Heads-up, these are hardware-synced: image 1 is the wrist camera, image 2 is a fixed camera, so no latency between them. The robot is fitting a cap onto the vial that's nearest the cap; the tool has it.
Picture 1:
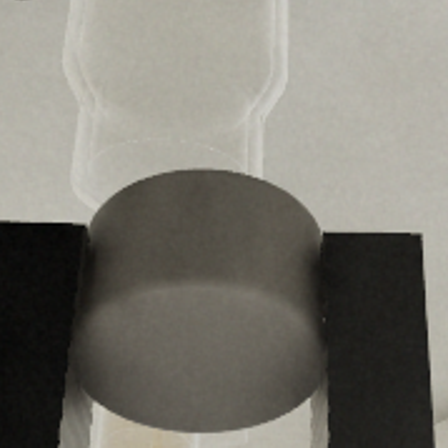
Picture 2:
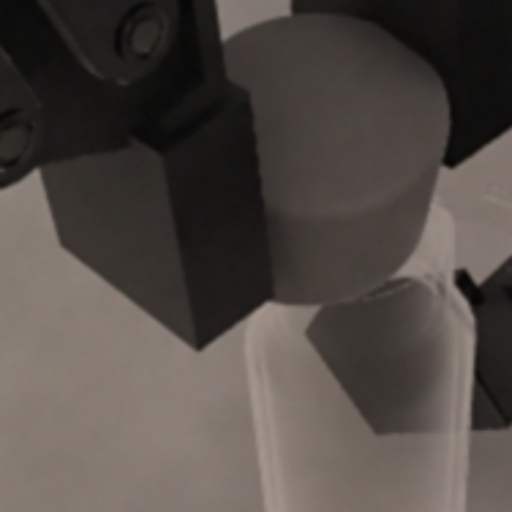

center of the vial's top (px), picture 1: [166, 200]
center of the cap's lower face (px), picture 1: [205, 246]
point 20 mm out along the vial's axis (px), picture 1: [149, 433]
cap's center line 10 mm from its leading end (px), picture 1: [198, 344]
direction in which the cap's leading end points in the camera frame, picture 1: [-0.01, -0.68, 0.74]
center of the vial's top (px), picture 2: [353, 226]
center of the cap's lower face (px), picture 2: [300, 208]
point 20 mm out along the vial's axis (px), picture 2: [343, 25]
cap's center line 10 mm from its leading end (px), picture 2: [312, 126]
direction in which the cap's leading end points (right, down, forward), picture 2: [0.11, 0.47, 0.88]
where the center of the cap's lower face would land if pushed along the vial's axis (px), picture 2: [303, 234]
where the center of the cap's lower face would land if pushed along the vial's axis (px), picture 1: [206, 215]

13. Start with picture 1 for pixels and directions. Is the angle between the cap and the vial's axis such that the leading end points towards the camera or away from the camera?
away

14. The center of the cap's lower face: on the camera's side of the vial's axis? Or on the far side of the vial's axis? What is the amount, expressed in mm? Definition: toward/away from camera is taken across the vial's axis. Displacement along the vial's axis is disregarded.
2.2 mm to the far side
